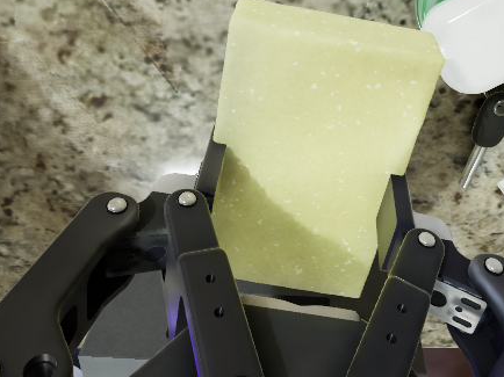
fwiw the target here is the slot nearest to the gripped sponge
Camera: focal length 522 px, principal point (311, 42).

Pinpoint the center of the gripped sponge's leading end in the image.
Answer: (279, 267)
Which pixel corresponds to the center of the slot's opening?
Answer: (251, 317)
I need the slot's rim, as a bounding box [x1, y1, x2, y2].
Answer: [164, 289, 330, 347]
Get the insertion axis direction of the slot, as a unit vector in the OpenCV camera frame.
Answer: [-0.03, 0.90, 0.43]
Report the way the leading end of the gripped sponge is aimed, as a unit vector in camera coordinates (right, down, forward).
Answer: [-0.19, 0.87, 0.44]
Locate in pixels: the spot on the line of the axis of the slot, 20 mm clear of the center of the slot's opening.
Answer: (250, 286)
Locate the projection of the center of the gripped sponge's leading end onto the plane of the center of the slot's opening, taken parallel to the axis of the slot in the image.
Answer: (279, 325)
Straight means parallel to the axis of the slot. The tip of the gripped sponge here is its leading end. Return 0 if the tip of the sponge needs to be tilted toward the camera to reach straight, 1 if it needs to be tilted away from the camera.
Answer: 0
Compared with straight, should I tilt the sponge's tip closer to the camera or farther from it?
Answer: Closer to the camera.
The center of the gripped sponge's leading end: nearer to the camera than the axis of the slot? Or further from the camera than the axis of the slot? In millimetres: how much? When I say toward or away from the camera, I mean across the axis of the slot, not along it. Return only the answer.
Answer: Nearer, 5 mm
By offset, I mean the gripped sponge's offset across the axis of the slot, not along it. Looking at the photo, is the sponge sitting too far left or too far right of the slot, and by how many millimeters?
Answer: Too far right, 13 mm
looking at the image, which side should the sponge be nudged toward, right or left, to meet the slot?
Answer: left
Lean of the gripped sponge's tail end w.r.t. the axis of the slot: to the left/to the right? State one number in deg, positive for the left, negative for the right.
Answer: -9
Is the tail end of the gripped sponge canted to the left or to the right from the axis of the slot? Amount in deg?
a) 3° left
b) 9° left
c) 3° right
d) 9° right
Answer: d
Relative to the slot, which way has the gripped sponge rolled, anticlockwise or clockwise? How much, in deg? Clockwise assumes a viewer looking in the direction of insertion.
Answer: Anticlockwise, 1°
